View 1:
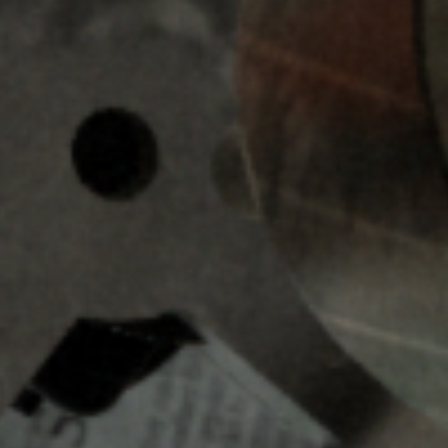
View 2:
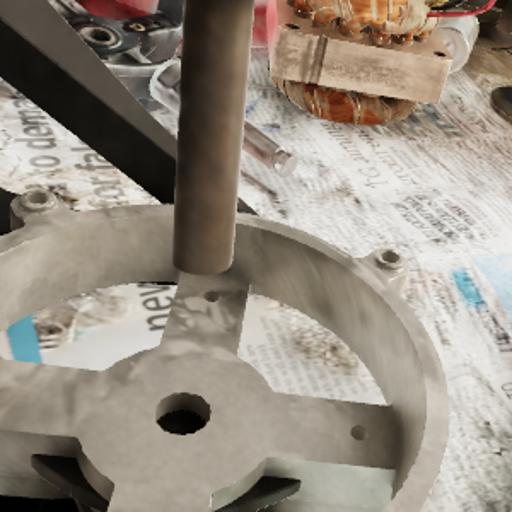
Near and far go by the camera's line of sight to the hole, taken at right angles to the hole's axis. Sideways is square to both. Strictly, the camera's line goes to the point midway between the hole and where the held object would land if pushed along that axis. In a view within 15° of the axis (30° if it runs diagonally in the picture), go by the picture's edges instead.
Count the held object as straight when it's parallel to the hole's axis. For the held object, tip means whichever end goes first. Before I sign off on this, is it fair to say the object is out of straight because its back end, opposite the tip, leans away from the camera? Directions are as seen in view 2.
Yes
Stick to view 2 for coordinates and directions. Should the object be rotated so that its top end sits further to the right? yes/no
yes
